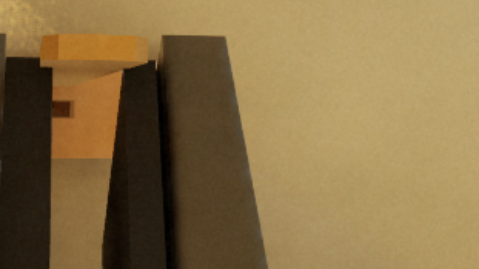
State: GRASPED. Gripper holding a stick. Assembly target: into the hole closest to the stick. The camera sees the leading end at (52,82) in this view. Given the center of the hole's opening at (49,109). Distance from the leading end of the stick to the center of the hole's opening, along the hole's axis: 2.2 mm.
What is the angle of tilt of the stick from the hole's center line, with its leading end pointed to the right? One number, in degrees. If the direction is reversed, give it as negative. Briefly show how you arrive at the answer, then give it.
Leading end at (52,82)
50 mm back along its center line: (59,76)
If it were straight, that would be at (110,107)
The difference has a component of 50.2 px to the left
At about 8.23 px/mm, that's 50.2 / 8.23 = 6.1 mm
Its rear end leans asin(6.1 / 50) = 7° that way, so its leading end points to the right
Answer: 7
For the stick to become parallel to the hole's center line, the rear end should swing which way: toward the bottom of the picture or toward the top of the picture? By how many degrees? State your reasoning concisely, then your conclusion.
Leading end at (52,82)
50 mm back along its center line: (59,76)
If it were straight, that would be at (110,107)
The difference has a component of 30.9 px toward the top of the picture
At about 8.35 px/mm, that's 30.9 / 8.35 = 3.7 mm
Its rear end leans asin(3.7 / 50) = 4° that way, so its leading end points toward the bottom of the picture
Answer: Down, 4 deg
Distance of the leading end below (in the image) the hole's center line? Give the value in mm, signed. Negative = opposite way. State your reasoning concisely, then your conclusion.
Leading end at (52,82), hole at (49,109)
Gap along the axis ≈ 2.2 mm
Pushed straight in, it lands at (50,81)
Its miss has a component of 27.7 px toward the top of the picture
Scale that way ≈ 6.24 px/mm
Offset = 27.7 / 6.24 = 4.4 mm
Answer: -4.4
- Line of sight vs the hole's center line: 9 deg
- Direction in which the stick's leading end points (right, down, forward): [-0.09, 0.11, 0.99]
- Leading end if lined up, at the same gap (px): (50,110)
